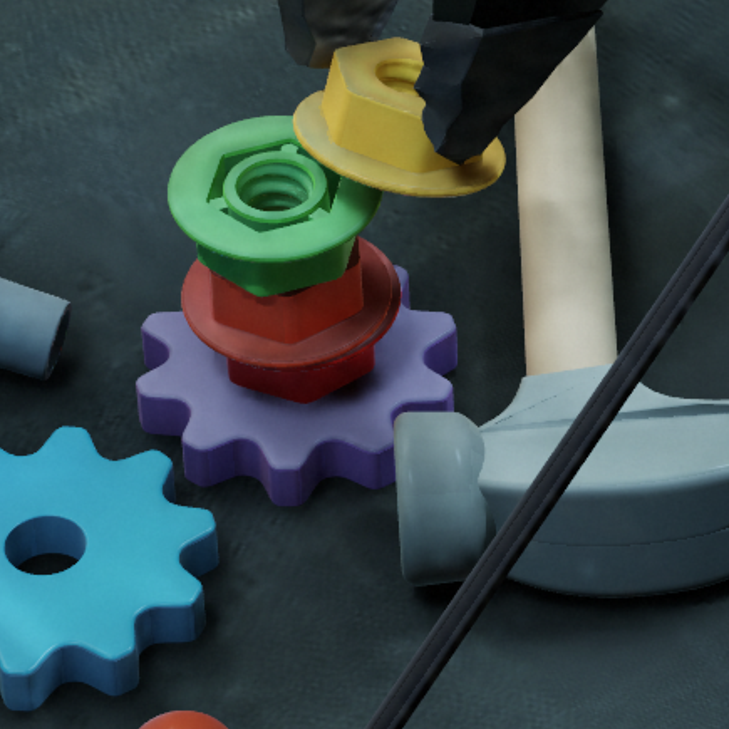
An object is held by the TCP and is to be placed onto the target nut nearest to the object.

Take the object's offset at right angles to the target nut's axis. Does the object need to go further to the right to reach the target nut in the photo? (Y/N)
N
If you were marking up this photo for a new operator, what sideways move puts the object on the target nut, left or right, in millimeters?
Left, 19.9 mm
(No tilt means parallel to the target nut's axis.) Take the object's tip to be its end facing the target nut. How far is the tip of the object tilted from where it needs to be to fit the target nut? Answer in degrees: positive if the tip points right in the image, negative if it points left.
-14°
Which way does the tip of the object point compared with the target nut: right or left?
Left
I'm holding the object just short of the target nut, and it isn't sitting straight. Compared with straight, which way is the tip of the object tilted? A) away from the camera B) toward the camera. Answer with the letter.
B
